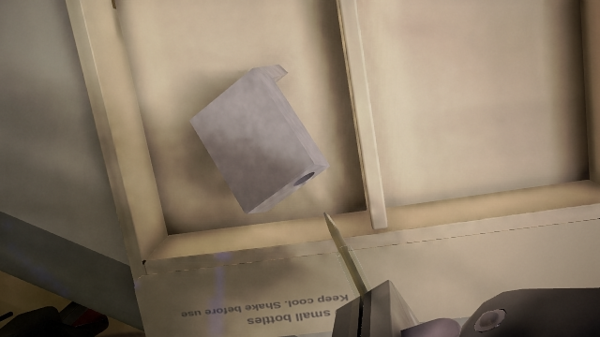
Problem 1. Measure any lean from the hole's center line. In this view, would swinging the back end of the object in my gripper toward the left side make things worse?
Yes
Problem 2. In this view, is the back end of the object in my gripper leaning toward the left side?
Yes
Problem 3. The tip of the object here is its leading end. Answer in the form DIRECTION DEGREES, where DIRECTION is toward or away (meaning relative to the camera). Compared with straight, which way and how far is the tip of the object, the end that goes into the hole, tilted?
away 27
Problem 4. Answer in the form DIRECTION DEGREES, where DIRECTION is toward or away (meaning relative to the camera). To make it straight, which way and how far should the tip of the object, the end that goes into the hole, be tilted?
toward 27
